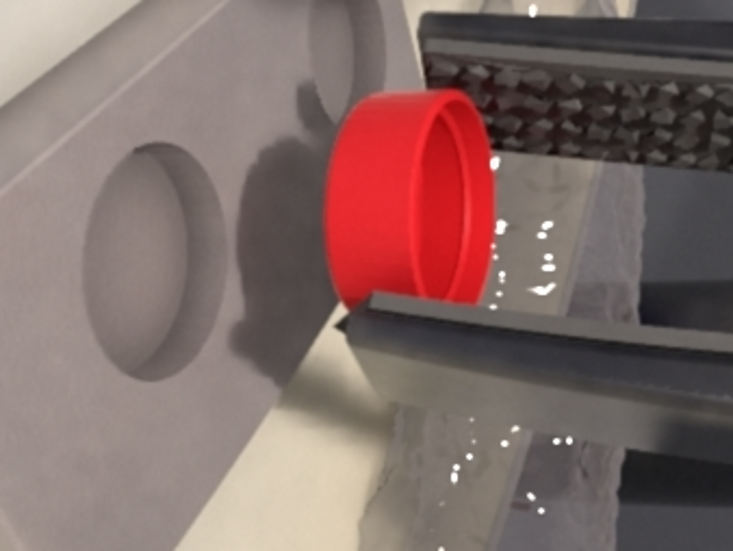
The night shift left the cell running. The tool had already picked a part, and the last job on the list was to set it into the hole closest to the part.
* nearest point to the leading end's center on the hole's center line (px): (323, 270)
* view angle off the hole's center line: 54°
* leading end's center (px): (374, 210)
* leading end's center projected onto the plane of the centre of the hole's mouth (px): (222, 209)
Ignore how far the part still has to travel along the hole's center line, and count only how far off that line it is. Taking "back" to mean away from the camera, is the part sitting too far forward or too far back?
too far back
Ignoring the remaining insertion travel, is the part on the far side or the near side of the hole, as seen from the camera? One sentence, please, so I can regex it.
It is on the far side.
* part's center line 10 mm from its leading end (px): (447, 211)
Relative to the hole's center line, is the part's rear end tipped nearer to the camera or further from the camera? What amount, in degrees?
0°
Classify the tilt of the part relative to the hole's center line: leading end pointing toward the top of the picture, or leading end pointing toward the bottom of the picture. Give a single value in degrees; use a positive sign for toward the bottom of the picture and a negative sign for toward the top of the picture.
-1
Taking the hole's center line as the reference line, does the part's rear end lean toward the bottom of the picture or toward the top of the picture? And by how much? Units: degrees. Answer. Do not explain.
down, 1°
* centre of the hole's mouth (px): (161, 262)
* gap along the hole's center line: 23.3 mm
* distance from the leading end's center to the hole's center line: 15.7 mm
